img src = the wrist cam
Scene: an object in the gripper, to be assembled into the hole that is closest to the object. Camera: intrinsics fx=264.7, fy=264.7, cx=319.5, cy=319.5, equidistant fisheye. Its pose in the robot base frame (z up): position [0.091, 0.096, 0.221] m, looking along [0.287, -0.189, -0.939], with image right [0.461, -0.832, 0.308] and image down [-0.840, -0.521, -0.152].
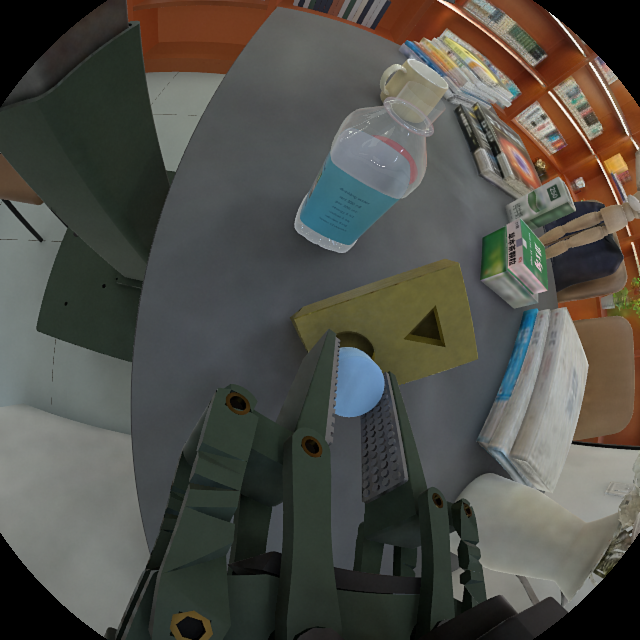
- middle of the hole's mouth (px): (348, 355)
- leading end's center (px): (345, 375)
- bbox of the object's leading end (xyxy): [315, 346, 374, 402]
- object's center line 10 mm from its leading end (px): (349, 382)
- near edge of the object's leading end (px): (347, 346)
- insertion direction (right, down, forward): [0.15, -0.31, 0.94]
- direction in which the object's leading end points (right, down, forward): [-0.11, -0.12, 0.99]
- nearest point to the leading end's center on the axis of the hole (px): (345, 375)
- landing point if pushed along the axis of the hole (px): (348, 356)
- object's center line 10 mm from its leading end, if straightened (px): (344, 385)
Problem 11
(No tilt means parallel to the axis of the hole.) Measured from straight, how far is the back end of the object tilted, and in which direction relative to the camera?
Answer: 12.6°, toward the camera
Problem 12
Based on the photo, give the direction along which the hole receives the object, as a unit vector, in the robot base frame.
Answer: [0.60, -0.15, -0.79]
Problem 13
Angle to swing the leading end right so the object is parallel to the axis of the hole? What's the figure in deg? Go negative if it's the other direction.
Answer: 13.8
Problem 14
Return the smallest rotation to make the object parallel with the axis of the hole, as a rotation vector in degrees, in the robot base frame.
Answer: [-6, -17, -2]
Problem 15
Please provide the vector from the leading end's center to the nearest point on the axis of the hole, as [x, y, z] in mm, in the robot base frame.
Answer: [0.0, 0.0, 0.0]
